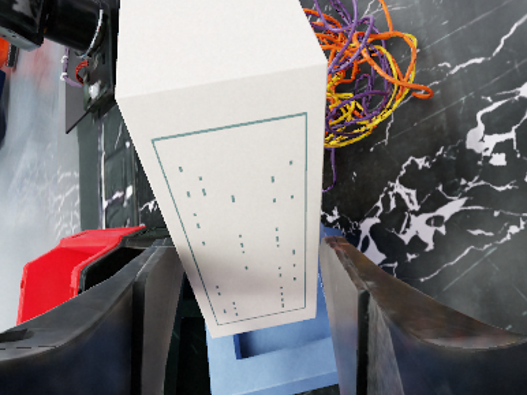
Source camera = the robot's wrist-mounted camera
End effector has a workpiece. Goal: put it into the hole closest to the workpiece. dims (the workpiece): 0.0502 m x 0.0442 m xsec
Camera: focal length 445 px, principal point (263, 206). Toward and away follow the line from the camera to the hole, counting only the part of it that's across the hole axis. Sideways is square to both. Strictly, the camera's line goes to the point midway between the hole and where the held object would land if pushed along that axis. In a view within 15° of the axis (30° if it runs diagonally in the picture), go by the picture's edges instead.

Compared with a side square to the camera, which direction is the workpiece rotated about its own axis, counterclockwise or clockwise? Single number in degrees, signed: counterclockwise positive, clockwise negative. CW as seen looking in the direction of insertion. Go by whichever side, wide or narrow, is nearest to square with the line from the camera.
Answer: +1
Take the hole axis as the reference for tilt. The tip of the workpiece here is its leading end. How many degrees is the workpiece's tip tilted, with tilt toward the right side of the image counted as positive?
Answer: -8°
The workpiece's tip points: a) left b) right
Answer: a
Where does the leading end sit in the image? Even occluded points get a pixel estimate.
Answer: (254, 276)
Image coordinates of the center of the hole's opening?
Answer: (275, 296)
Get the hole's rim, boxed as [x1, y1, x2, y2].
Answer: [223, 240, 336, 360]
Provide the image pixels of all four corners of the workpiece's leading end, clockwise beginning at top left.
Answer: (200, 241), (290, 224), (316, 318), (211, 339)
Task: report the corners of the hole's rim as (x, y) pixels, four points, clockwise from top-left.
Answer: (223, 263), (309, 240), (336, 335), (236, 360)
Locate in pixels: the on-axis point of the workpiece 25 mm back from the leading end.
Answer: (249, 245)
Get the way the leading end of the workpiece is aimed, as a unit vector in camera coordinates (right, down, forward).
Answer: [0.07, 0.63, 0.78]
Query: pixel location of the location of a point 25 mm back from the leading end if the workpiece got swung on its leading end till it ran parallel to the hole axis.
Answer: (240, 247)
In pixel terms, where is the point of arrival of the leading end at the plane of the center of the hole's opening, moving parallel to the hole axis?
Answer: (265, 298)
